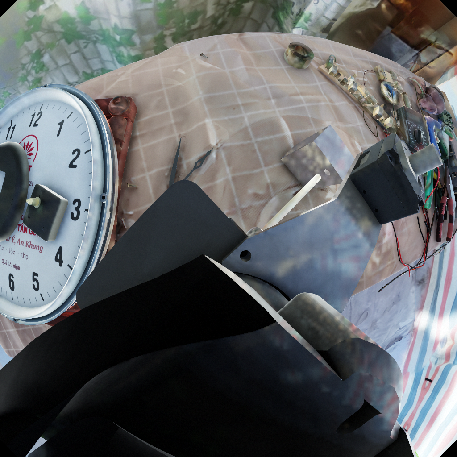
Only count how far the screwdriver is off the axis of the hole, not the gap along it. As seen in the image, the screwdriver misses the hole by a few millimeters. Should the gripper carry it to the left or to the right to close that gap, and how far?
To the right, 4 mm
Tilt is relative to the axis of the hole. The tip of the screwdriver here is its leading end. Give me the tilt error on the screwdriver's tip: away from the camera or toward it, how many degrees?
Away from the camera, 7°
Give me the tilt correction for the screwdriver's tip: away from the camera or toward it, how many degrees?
Toward the camera, 7°
